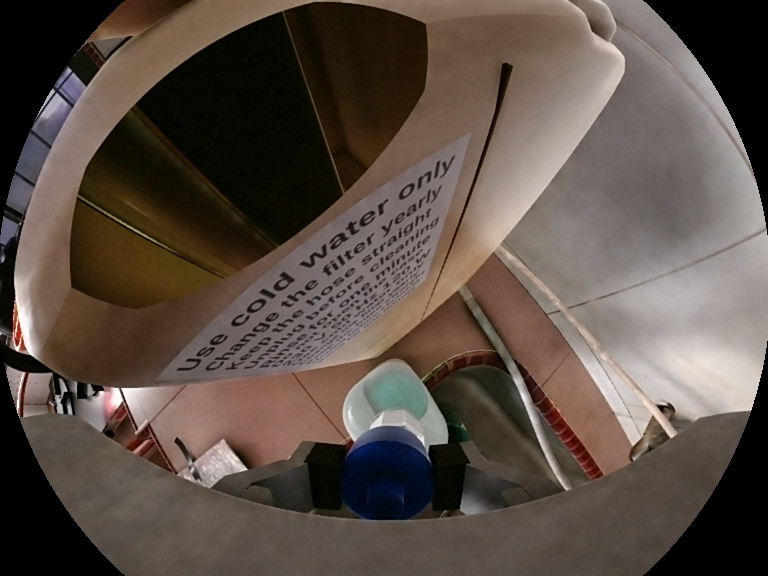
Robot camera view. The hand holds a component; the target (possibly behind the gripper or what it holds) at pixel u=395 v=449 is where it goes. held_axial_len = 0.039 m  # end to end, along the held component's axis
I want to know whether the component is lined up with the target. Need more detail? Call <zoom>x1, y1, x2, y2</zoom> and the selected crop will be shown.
<zoom>310, 370, 480, 540</zoom>
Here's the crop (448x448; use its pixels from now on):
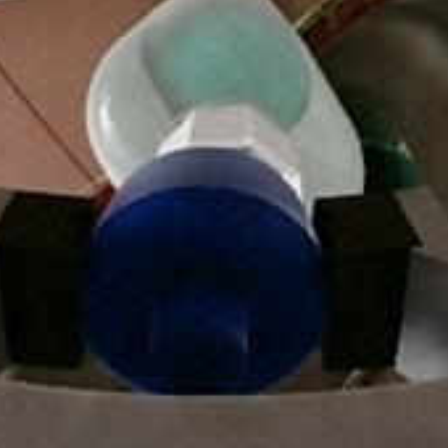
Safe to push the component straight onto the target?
No. Tilt the component's rear end 4.3° further from the camera, pivoting on its leading end. Shift the component 2.6 mm to the right and 3.8 mm nearer to the camera. Then slide it straight on.
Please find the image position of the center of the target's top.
[225, 208]
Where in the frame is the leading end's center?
[205, 239]
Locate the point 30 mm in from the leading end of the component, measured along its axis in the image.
[199, 329]
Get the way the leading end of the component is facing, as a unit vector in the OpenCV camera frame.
[0.04, 0.30, 0.95]
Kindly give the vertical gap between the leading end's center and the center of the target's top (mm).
3.4 mm
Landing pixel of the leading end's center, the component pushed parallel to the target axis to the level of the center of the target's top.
[206, 230]
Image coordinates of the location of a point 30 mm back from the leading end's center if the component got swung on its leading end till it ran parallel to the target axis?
[196, 347]
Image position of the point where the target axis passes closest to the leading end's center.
[225, 216]
